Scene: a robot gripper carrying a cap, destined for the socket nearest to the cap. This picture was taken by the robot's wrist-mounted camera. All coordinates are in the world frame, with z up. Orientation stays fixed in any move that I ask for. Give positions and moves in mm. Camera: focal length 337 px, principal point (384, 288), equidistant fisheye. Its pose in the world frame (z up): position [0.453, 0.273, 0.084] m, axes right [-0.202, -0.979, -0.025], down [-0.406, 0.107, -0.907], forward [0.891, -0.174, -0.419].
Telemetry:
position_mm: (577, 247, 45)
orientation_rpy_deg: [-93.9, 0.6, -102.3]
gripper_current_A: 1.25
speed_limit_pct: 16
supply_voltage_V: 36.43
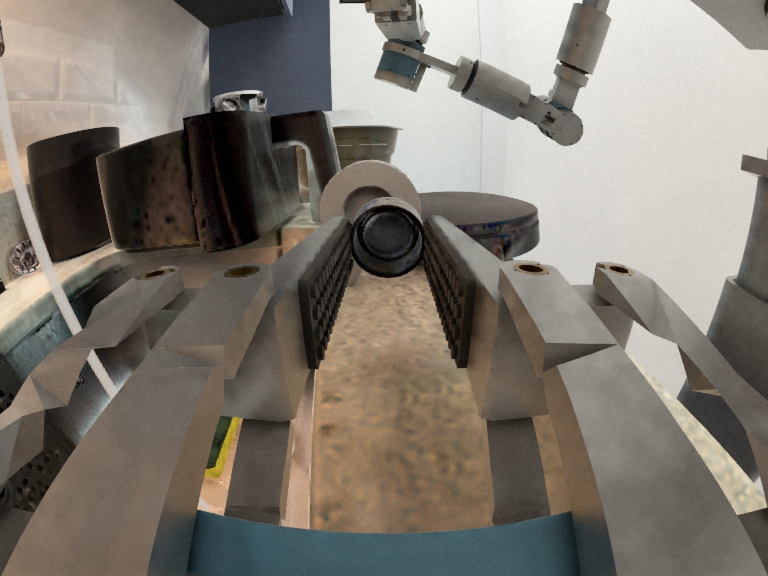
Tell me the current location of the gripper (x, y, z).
(577, 247, 45)
